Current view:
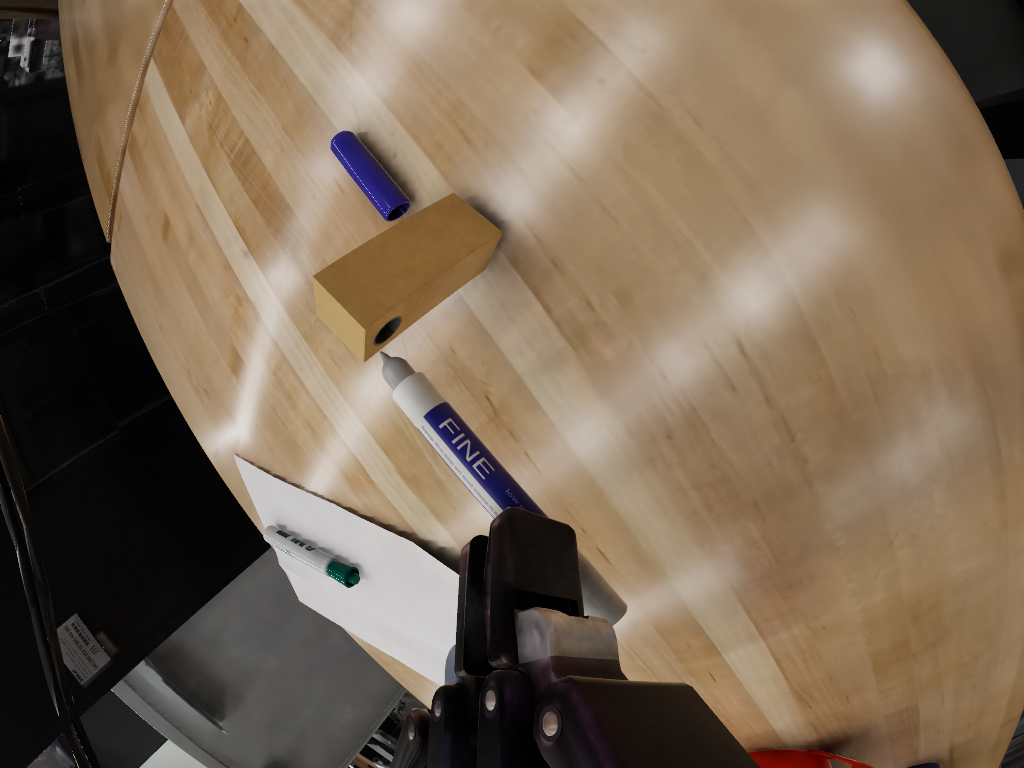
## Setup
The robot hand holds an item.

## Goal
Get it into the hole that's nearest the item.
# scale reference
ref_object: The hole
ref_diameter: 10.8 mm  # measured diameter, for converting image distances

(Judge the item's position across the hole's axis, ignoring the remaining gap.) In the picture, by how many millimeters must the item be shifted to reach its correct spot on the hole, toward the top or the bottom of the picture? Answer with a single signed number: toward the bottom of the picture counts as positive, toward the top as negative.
-6.2 mm
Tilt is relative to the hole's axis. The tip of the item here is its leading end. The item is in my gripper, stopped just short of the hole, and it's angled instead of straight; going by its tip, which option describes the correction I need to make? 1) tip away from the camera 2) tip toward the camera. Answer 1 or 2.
2
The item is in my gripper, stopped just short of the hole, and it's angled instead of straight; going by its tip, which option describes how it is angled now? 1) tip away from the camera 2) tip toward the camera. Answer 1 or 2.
1
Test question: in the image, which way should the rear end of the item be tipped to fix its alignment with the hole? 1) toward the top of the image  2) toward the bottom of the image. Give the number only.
1
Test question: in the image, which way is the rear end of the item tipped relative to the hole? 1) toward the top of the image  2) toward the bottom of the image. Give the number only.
2
